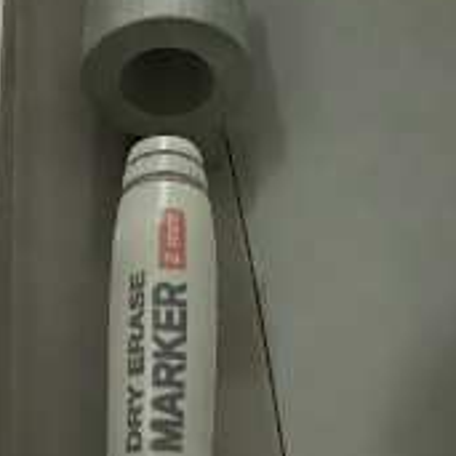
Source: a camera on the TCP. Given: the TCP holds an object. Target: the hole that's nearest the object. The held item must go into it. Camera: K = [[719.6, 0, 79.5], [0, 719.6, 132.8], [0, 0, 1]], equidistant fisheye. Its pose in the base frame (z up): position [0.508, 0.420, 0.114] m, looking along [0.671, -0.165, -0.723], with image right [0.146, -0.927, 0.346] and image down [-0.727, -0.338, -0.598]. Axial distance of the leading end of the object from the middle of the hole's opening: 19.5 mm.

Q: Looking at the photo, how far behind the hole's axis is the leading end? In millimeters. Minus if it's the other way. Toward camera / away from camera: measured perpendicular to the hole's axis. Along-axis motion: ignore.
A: -1

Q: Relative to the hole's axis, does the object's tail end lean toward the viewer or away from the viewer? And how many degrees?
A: 2° away

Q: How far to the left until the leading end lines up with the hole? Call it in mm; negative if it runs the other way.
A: 0

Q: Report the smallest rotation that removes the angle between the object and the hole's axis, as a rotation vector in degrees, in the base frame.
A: [0, 2, -1]

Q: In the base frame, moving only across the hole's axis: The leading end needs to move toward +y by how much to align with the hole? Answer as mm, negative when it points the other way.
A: -1

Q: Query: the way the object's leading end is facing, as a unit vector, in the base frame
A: [1.00, 0.09, 0.03]

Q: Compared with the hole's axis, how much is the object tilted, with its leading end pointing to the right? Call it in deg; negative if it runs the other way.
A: 0

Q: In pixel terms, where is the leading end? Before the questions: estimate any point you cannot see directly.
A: [164, 157]

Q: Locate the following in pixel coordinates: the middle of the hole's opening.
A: [167, 83]

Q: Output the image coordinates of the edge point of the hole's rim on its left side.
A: [118, 83]

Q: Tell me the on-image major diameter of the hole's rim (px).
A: 96

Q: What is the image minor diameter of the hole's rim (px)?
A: 68

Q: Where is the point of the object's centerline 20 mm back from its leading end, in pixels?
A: [164, 256]

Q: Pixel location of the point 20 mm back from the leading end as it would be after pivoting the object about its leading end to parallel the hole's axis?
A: [164, 254]

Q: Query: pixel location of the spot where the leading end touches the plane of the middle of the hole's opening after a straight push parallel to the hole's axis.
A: [164, 80]

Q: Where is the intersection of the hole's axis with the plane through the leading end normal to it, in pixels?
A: [167, 160]
